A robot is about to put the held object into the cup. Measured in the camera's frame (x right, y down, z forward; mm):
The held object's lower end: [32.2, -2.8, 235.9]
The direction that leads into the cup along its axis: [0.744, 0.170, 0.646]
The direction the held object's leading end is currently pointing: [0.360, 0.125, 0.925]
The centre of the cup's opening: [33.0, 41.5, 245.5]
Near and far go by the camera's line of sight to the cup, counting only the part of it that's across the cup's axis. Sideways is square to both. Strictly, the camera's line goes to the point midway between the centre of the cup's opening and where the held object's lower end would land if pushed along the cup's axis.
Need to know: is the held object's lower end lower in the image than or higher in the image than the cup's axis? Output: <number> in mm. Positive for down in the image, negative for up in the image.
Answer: -42.9

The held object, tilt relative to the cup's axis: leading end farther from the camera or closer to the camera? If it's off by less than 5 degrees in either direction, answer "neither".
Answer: Farther

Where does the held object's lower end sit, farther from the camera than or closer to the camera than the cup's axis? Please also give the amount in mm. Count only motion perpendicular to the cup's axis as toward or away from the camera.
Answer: Closer, 3.6 mm
